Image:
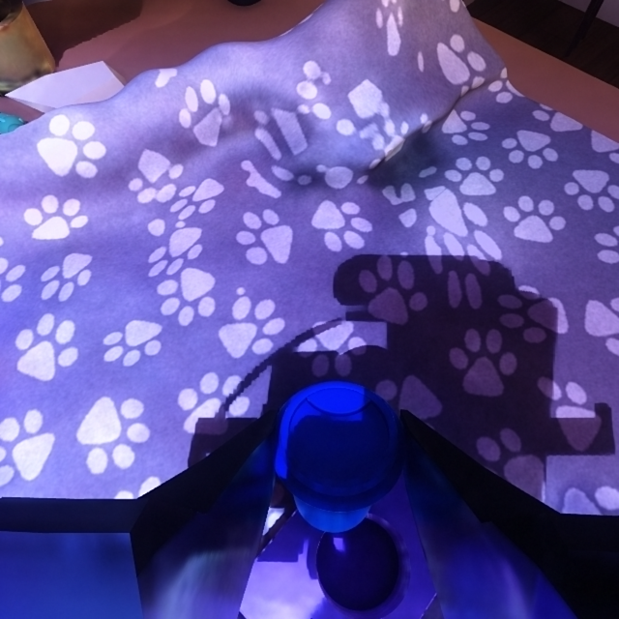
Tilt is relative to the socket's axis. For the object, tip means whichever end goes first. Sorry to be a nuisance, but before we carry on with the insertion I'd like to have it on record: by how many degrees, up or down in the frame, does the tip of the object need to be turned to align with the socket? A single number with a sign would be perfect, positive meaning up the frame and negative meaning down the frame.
+15°
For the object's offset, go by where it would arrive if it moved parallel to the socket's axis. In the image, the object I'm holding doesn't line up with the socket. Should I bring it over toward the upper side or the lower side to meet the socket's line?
lower
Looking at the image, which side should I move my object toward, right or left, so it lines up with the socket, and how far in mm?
Right, 10.1 mm
